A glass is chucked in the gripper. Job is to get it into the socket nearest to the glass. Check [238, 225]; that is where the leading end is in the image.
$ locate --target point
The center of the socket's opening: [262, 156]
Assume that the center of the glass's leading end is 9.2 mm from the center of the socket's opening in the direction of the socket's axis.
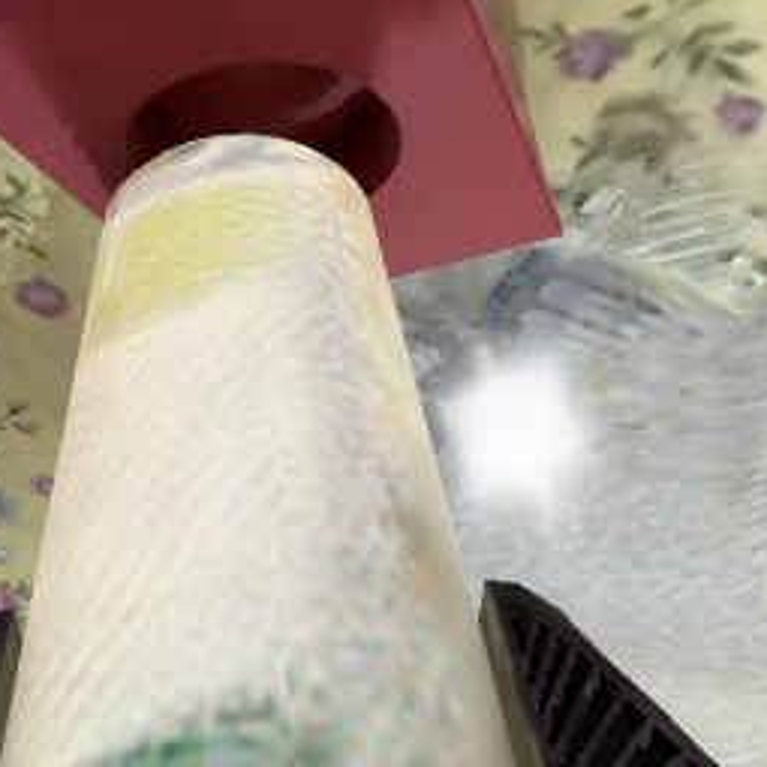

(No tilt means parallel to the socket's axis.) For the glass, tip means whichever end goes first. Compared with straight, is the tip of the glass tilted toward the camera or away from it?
The tip is tilted 10° away from the camera.
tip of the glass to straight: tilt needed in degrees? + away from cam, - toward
-10°
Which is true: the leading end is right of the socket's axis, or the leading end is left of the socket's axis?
Left
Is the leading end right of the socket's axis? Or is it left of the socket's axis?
Left
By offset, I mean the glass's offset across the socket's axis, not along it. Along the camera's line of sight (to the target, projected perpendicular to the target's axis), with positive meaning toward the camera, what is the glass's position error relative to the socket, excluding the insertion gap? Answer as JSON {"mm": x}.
{"mm": -11.6}
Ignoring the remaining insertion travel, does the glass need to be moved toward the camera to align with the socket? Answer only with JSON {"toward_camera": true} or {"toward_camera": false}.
{"toward_camera": true}
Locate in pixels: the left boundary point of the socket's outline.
[121, 161]
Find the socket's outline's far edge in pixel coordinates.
[263, 230]
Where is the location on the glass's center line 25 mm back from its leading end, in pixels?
[242, 324]
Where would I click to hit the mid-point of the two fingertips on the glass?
[252, 600]
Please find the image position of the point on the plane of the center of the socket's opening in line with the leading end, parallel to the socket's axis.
[237, 188]
